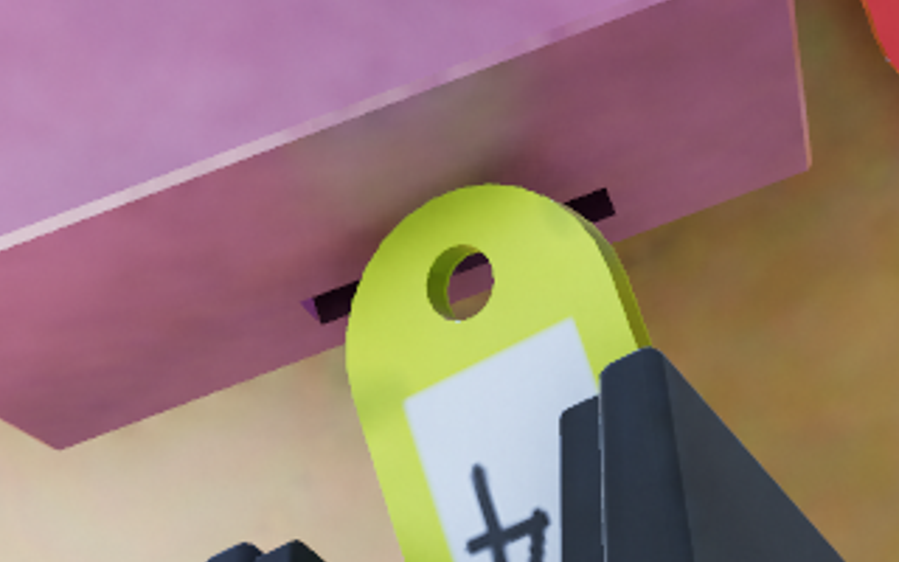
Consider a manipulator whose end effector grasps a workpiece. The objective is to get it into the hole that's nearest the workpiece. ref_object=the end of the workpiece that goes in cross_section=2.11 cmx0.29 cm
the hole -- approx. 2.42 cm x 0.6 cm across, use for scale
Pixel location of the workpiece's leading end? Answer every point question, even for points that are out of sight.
(442, 203)

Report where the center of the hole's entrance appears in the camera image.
(460, 257)

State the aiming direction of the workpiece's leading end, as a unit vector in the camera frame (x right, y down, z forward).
[-0.33, -0.90, 0.29]

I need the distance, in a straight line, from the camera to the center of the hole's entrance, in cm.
15.0 cm

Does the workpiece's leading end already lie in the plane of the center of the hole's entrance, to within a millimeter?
Yes

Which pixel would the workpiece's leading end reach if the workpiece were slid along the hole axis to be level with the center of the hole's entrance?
(442, 202)

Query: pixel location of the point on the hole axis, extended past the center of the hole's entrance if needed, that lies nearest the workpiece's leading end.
(460, 258)

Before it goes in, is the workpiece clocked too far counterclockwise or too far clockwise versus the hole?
counterclockwise

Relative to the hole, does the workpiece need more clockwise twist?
Yes.

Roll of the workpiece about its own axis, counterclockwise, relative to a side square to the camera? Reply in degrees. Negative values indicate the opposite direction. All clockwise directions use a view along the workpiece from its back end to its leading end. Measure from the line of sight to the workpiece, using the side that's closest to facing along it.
+24.7

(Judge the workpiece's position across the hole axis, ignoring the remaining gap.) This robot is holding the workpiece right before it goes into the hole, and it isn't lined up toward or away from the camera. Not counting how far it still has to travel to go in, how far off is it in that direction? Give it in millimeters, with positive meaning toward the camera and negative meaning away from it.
+11 mm

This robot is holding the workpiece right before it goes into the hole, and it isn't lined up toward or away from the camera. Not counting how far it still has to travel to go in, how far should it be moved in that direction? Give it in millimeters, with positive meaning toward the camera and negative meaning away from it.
-11 mm
